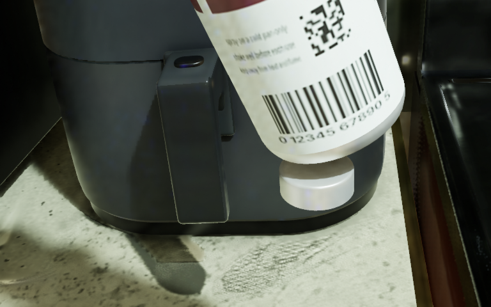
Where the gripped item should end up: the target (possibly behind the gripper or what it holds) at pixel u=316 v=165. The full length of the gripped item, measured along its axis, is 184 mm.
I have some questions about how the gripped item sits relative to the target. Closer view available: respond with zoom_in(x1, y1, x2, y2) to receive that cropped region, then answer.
zoom_in(230, 0, 480, 250)
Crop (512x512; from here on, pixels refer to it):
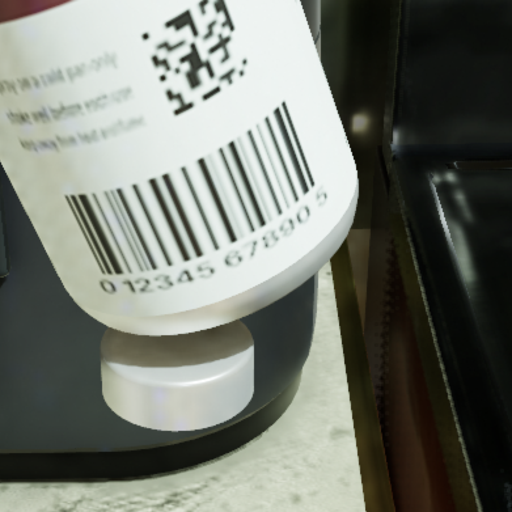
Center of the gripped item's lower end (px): [214, 243]
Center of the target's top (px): [176, 339]
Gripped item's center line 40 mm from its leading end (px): [129, 42]
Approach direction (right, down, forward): [0.08, 0.86, 0.51]
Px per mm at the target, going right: 5.9
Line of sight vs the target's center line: 58°
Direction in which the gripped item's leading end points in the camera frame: [0.41, 0.76, 0.50]
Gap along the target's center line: 11.2 mm
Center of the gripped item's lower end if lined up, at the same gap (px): [174, 282]
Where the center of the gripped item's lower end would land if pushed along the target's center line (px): [214, 299]
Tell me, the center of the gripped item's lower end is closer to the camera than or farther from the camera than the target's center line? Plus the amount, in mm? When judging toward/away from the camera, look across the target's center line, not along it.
Farther, 13.2 mm
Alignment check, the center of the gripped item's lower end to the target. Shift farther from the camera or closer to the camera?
Closer
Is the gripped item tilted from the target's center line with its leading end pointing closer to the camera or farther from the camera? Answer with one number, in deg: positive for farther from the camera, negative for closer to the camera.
+5
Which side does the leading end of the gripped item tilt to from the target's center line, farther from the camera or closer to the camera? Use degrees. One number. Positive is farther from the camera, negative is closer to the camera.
+5
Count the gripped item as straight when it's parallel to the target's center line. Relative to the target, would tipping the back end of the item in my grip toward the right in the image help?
Yes
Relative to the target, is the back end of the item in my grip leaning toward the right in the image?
No
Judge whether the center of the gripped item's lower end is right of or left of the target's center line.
Right
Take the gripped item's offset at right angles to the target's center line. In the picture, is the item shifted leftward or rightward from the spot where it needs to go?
It's shifted rightward.
